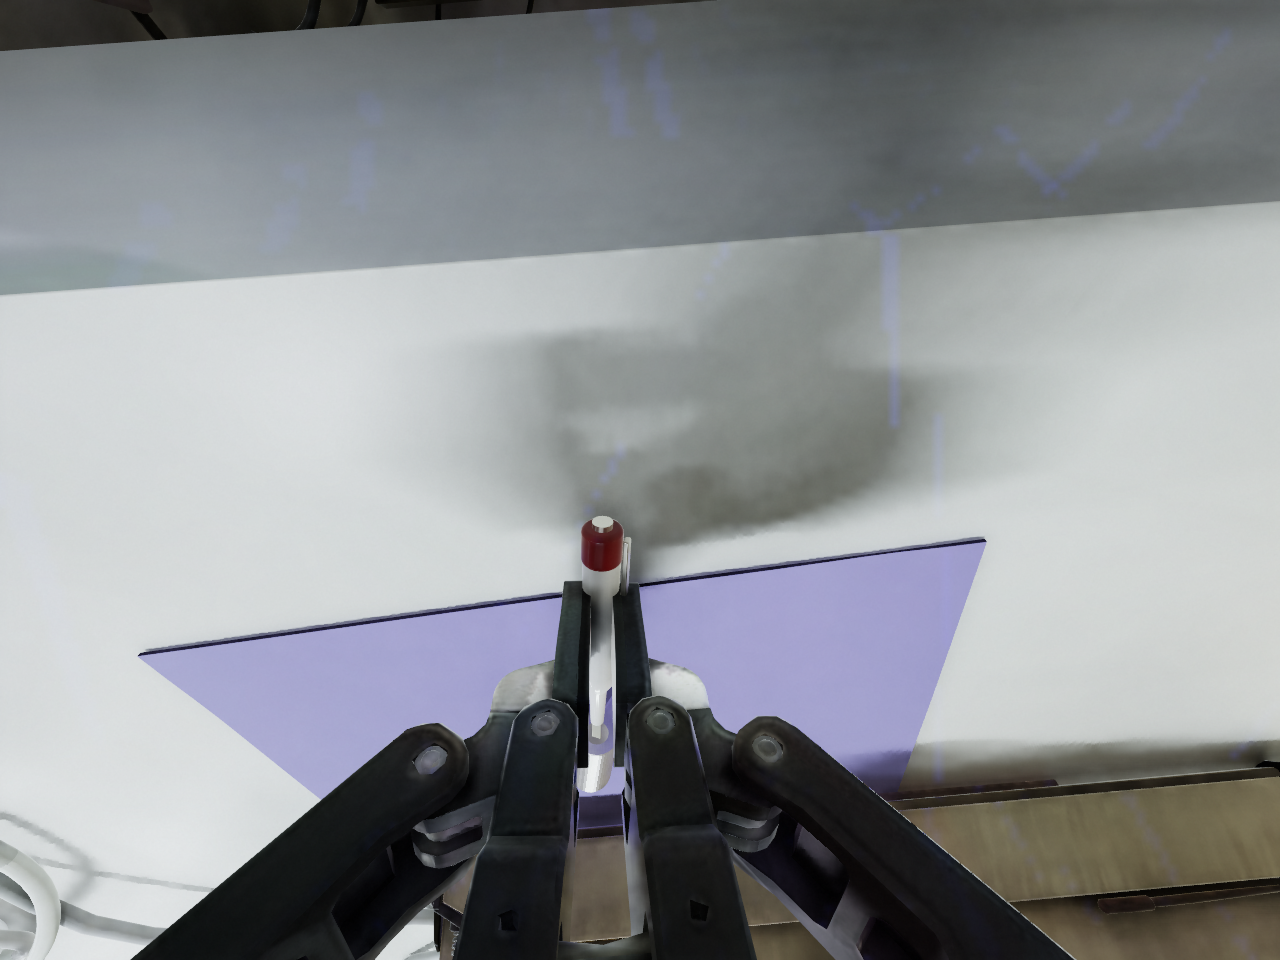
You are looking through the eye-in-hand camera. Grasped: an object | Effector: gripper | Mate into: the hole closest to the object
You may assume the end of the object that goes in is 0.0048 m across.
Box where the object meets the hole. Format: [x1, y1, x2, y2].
[530, 660, 700, 830]
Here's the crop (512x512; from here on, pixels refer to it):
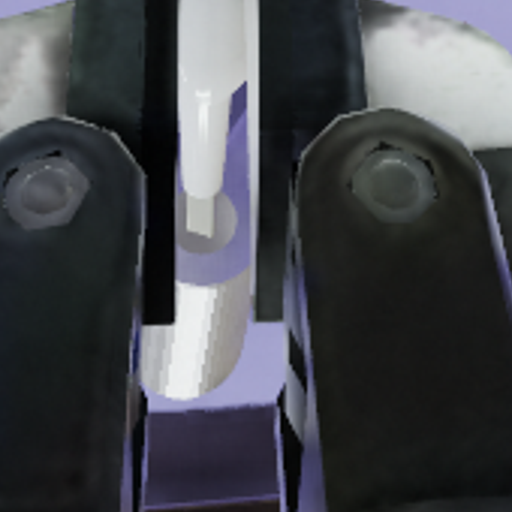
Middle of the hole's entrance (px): (202, 219)
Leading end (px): (201, 229)
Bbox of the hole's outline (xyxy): [167, 185, 236, 254]
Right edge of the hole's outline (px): (236, 224)
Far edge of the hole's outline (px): (207, 185)
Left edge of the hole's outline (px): (167, 214)
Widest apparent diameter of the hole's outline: 70 px
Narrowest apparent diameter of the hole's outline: 69 px
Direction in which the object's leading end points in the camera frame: [-0.06, 0.88, 0.48]
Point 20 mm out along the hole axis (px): (217, 119)
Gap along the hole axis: 9 mm
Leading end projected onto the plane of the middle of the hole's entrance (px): (194, 273)
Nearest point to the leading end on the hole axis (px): (209, 174)

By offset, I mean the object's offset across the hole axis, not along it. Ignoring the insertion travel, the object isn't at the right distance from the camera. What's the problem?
It's too close to the camera.

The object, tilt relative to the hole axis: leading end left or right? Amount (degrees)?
Right, 5°

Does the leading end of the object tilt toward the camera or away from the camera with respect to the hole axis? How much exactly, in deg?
Toward, 7°
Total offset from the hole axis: 6 mm
